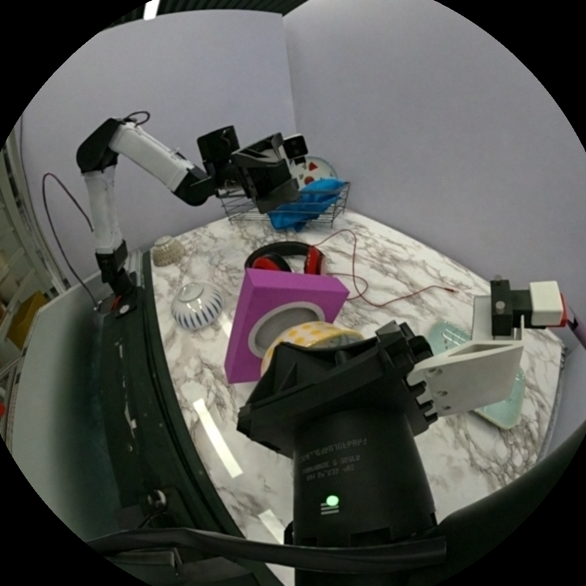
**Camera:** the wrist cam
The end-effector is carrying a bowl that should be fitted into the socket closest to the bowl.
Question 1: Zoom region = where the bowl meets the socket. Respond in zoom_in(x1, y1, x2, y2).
zoom_in(210, 260, 350, 400)
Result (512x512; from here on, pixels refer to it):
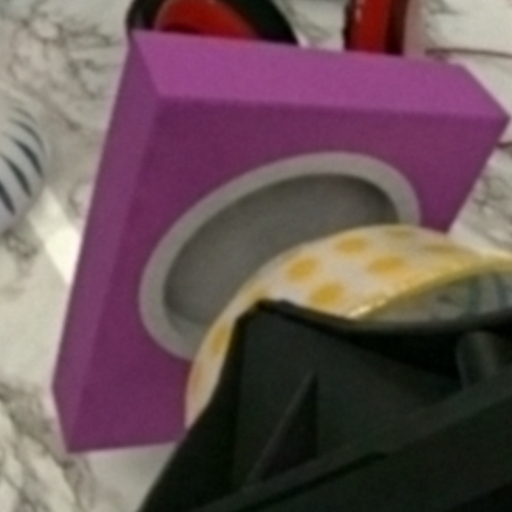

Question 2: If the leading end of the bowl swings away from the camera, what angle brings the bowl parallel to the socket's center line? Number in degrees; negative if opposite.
-0.5

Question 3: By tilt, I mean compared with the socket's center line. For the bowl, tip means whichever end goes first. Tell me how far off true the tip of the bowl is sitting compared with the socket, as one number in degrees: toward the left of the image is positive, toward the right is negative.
5.5°

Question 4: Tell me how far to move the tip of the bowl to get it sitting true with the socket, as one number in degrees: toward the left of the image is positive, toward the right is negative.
-5.5°

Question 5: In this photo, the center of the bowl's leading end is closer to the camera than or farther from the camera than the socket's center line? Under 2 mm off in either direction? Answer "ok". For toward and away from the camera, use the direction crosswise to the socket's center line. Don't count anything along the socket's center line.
farther

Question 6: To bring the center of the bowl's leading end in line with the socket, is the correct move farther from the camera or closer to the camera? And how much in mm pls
13 mm closer

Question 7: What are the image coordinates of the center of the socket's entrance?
[285, 270]

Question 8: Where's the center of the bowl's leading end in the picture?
[301, 301]

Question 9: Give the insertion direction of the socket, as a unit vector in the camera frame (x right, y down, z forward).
[-0.38, -0.59, 0.71]

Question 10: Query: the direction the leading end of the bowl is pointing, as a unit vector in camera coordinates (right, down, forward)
[-0.46, -0.54, 0.70]

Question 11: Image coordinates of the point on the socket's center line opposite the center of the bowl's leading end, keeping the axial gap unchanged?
[290, 280]

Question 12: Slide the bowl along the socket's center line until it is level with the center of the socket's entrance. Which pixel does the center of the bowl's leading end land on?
[296, 292]
